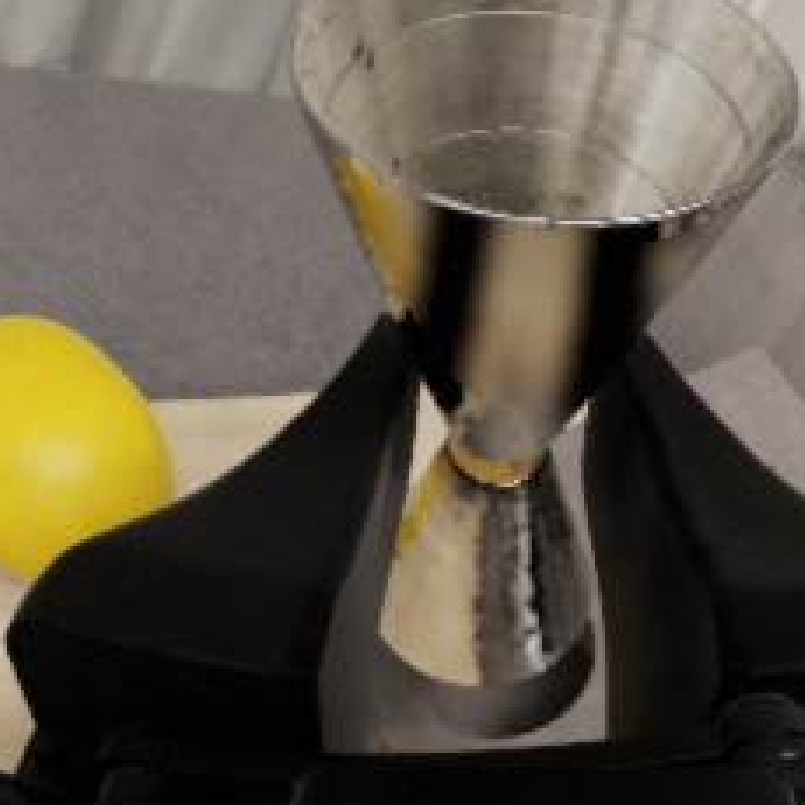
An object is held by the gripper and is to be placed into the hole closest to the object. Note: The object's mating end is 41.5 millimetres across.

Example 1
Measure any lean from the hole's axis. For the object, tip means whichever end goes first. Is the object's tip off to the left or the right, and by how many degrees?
The left, 11°
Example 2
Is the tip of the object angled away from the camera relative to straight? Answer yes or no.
yes
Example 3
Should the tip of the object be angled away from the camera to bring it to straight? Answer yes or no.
no
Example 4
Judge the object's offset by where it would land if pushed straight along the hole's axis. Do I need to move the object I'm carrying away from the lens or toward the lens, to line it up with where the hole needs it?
I need to move it away from the lens.
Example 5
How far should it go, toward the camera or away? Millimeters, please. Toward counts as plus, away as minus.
-1.4 mm
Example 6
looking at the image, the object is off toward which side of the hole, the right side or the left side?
the right side
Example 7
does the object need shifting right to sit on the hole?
no
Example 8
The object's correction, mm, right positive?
-1.6 mm
